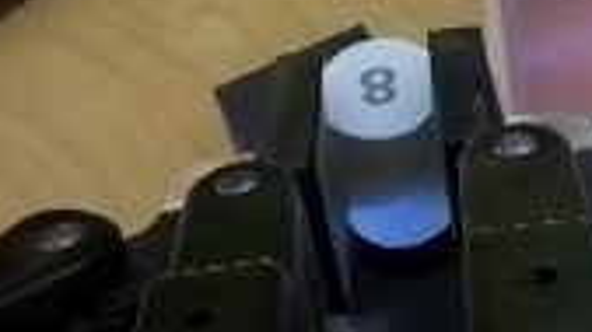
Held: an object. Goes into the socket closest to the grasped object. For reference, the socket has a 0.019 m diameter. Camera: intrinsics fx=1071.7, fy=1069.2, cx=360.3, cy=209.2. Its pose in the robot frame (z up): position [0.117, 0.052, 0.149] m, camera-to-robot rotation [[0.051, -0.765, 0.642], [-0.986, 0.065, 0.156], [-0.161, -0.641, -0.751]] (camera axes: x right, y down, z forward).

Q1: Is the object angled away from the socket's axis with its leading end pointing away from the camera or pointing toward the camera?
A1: Away
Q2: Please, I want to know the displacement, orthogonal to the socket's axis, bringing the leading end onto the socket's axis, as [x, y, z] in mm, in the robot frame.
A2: [-3.3, -1.0, 0.0]
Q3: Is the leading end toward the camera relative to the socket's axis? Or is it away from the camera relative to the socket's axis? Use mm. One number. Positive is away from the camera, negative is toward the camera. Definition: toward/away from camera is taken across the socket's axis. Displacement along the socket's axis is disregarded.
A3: 3.4
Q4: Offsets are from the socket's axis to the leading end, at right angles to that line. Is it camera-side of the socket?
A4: No.
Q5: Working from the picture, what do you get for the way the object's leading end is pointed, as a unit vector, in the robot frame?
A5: [0.15, 0.03, -0.99]
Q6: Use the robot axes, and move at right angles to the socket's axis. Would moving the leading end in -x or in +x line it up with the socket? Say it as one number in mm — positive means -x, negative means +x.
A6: 3.3
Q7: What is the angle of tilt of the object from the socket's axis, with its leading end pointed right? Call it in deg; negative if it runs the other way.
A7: 0
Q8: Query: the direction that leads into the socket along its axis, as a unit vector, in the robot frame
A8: [0.00, 0.00, -1.00]
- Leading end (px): [401, 197]
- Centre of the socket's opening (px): [410, 228]
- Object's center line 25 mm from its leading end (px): [381, 97]
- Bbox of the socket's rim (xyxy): [348, 181, 472, 278]
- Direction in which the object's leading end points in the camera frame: [0.14, 0.52, 0.84]
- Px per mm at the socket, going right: 6.6
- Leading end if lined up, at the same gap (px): [407, 213]
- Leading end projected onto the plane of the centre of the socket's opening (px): [404, 212]
